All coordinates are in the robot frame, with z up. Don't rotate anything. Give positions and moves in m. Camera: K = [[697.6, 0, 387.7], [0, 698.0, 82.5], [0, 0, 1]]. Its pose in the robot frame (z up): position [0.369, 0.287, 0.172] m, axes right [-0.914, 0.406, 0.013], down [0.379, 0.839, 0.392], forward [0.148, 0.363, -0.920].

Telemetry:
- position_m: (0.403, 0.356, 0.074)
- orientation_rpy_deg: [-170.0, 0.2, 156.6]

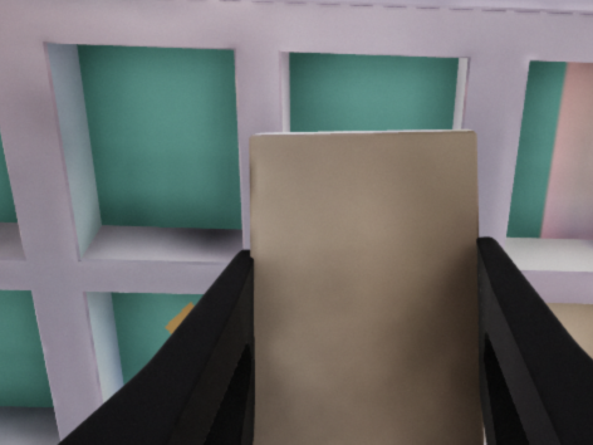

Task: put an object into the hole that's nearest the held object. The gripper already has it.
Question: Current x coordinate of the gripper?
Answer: 0.403 m
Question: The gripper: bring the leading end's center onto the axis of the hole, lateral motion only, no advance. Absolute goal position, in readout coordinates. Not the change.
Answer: (0.403, 0.357, 0.074)
